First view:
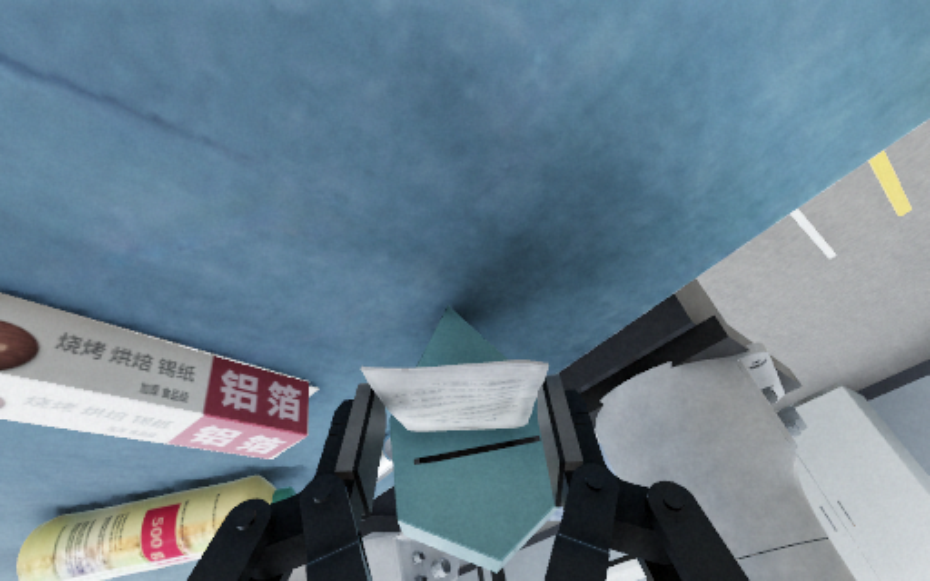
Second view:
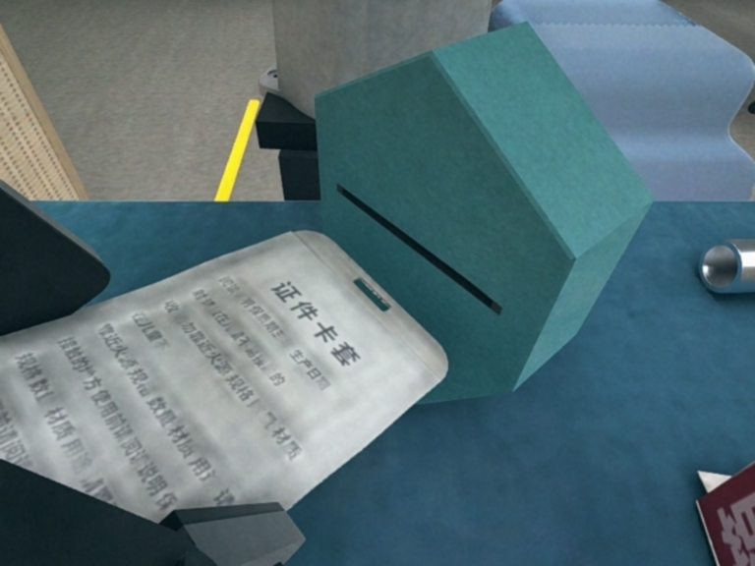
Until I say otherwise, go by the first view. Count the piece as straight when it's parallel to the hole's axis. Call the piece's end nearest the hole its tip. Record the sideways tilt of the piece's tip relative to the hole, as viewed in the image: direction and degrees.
Right, 2°
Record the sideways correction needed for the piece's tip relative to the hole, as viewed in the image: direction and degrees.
Left, 2°
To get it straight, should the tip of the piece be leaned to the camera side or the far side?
Lean it 12° to the camera side.
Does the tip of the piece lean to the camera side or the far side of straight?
It leans to the far side, by 12°.
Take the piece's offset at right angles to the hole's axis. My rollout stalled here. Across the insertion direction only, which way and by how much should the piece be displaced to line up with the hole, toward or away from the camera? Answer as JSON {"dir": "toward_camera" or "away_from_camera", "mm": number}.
{"dir": "toward_camera", "mm": 5}
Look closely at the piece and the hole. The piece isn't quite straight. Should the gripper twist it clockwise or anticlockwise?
anticlockwise
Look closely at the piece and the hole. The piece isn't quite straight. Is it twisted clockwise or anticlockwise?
clockwise
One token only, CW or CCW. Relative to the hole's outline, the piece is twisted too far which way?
CW
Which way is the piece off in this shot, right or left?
It's off to the left.
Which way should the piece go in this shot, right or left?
It should go right.
